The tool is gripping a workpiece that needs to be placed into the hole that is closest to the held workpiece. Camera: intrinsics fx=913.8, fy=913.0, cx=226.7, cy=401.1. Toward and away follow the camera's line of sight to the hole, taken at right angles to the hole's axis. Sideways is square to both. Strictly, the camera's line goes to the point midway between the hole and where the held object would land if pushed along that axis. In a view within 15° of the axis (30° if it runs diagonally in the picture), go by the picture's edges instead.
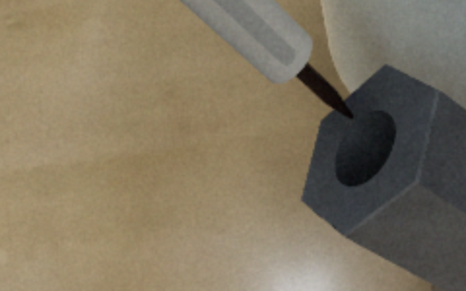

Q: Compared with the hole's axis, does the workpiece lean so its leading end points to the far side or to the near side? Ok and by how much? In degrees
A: 5 degrees to the far side
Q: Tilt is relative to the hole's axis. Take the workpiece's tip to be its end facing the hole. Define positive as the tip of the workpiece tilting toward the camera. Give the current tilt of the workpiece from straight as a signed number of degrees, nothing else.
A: -5
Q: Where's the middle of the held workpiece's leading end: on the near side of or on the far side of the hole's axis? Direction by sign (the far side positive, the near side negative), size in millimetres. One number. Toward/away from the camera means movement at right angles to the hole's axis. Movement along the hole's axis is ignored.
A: 2.6
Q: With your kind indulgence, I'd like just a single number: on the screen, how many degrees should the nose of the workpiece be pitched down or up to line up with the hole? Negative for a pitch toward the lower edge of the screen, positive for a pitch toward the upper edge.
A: +7°
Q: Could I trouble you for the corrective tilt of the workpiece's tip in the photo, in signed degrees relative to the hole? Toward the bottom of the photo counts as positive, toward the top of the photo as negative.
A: -7°
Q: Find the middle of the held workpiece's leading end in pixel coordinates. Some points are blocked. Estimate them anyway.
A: (351, 117)
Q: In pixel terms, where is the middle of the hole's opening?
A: (364, 148)
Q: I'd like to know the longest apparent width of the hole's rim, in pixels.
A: 85
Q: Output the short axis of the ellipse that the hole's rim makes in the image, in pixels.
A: 49
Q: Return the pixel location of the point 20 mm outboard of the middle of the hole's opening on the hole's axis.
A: (270, 89)
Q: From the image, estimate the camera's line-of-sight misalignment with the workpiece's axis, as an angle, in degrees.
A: 50
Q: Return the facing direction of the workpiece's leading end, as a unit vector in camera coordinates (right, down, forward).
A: [0.65, 0.31, 0.69]
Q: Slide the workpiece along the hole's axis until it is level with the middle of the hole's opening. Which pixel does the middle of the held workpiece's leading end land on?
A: (366, 126)
